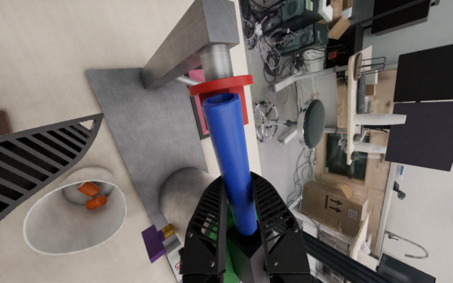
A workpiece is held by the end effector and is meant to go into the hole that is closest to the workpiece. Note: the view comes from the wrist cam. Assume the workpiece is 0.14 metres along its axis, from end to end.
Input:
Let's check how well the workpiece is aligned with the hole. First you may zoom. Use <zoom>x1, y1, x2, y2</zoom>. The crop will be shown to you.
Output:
<zoom>170, 130, 310, 270</zoom>
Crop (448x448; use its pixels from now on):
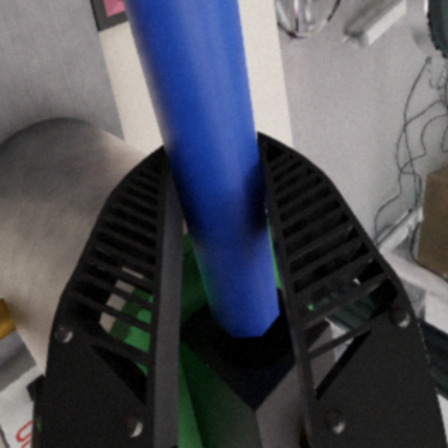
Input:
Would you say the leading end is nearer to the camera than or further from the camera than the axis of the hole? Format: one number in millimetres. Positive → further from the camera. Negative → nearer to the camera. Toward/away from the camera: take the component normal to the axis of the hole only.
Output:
2.4
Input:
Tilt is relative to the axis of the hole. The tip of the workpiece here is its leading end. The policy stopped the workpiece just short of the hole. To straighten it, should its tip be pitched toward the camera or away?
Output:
Its tip should be pitched toward the camera.
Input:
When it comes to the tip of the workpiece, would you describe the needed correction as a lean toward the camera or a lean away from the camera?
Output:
Toward
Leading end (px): [245, 303]
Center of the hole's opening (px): [250, 327]
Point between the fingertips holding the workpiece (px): [216, 157]
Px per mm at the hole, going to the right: 3.0
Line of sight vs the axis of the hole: 40 degrees
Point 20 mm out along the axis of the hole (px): [241, 281]
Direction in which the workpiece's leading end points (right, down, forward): [0.18, 0.82, 0.54]
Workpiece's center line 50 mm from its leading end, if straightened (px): [222, 179]
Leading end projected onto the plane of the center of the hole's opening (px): [248, 321]
